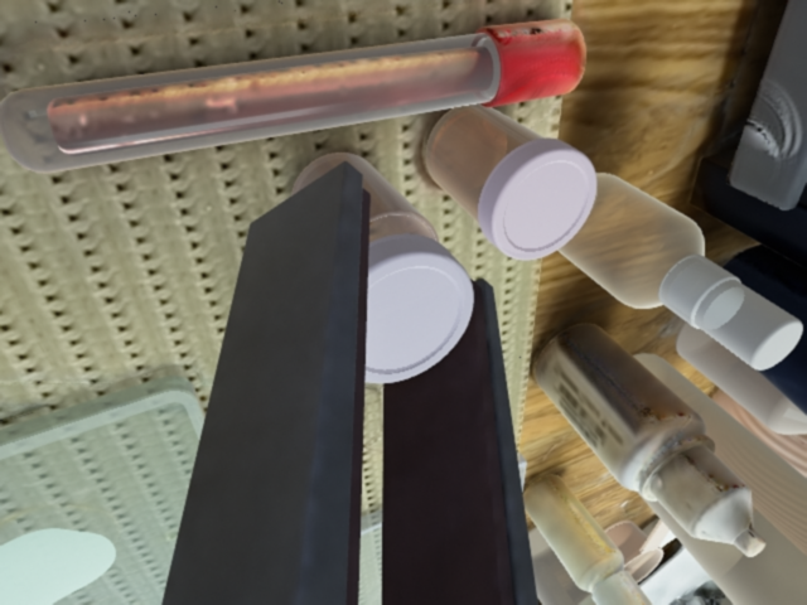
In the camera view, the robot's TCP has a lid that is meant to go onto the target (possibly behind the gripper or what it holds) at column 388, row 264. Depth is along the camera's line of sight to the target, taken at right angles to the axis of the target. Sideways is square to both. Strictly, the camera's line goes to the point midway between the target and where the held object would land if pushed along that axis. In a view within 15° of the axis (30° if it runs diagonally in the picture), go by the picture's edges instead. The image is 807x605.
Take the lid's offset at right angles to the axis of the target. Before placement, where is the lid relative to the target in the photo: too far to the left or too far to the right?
It's too far to the left.
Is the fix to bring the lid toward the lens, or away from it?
Away from the lens, 7.3 mm.
